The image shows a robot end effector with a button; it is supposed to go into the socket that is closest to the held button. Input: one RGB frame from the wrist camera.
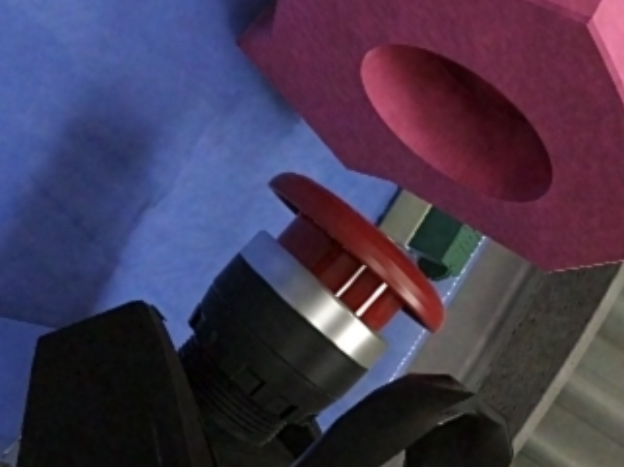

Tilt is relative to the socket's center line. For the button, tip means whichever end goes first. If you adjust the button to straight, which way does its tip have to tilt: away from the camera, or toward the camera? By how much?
Away from the camera, 9 degrees
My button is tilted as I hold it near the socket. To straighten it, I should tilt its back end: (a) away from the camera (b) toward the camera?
b
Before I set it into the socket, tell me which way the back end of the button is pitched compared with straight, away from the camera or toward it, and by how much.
Away from the camera by 9°
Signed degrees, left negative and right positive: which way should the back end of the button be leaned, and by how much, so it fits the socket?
+4°
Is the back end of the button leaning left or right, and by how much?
Left, 4°
